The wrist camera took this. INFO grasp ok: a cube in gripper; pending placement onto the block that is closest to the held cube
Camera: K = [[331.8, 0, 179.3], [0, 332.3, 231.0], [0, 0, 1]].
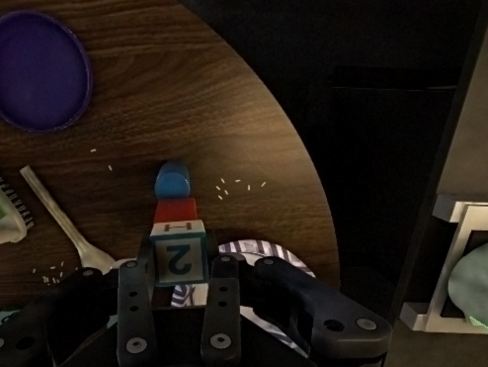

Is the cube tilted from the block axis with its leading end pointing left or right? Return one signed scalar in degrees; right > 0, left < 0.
0
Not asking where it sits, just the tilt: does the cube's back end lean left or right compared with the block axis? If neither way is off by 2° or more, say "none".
none
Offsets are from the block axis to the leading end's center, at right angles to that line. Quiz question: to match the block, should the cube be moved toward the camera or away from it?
Away from it
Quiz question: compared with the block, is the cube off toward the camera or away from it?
Toward it
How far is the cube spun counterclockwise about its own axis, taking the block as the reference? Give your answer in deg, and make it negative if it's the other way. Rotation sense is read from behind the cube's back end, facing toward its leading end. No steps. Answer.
2
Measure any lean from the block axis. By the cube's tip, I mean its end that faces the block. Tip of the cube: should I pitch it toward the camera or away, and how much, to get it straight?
Toward, 6°
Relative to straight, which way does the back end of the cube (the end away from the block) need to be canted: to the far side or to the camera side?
Far side
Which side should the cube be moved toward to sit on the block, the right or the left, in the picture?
left
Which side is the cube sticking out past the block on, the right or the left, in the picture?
right
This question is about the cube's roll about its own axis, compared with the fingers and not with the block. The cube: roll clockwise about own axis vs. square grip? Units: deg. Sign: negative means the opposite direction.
-1
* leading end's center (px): (179, 244)
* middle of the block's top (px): (176, 242)
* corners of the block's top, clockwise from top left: (152, 222), (198, 220), (199, 261), (156, 263)
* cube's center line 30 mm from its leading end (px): (179, 260)
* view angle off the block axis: 22°
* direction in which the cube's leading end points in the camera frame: [0.00, -0.26, 0.97]
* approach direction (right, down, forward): [0.00, -0.35, 0.94]
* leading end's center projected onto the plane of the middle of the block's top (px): (180, 238)
